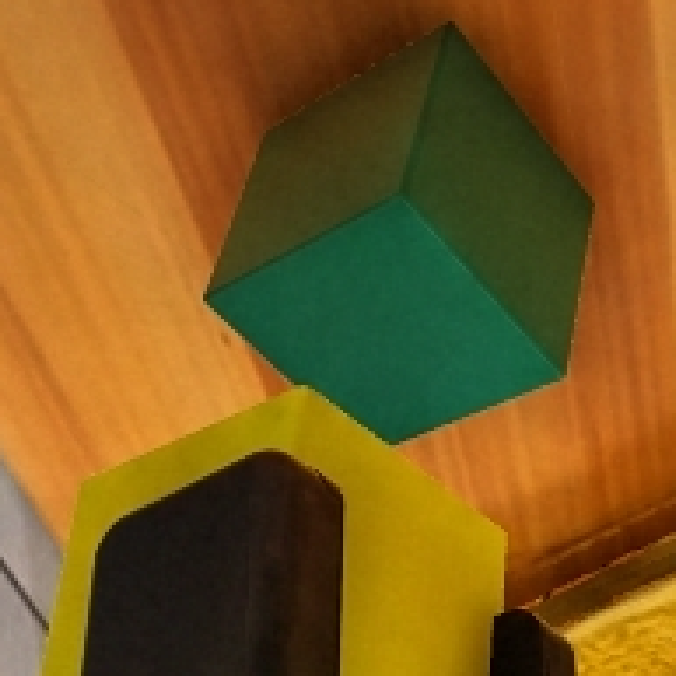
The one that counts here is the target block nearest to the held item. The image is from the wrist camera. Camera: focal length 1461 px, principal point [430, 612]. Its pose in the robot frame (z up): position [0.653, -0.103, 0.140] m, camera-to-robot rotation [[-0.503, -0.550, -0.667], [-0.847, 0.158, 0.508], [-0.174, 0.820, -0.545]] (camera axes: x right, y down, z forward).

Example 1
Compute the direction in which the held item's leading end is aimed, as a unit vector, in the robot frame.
[0.16, 0.03, -0.99]
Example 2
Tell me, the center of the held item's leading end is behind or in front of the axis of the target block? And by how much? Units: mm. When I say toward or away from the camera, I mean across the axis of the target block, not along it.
In front, 5 mm
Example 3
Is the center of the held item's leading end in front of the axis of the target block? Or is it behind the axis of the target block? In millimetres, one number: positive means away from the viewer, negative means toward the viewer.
-5
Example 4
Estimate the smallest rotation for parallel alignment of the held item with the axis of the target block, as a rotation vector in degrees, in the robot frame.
[-2, 9, 0]
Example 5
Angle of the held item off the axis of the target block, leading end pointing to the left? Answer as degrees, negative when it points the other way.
7.4
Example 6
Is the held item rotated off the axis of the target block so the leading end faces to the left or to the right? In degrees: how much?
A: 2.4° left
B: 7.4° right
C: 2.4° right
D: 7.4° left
D
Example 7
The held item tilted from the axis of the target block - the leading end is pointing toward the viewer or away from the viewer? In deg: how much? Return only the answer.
Toward, 5.5°
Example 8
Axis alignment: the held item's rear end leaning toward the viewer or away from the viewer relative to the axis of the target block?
Away
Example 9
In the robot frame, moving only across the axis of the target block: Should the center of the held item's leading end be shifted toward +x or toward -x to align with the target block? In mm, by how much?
-x, 7 mm
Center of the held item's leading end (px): [295, 505]
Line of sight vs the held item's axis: 59.8°
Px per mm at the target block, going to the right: 9.2
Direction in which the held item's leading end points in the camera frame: [0.07, -0.89, 0.45]
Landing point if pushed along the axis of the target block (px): [355, 296]
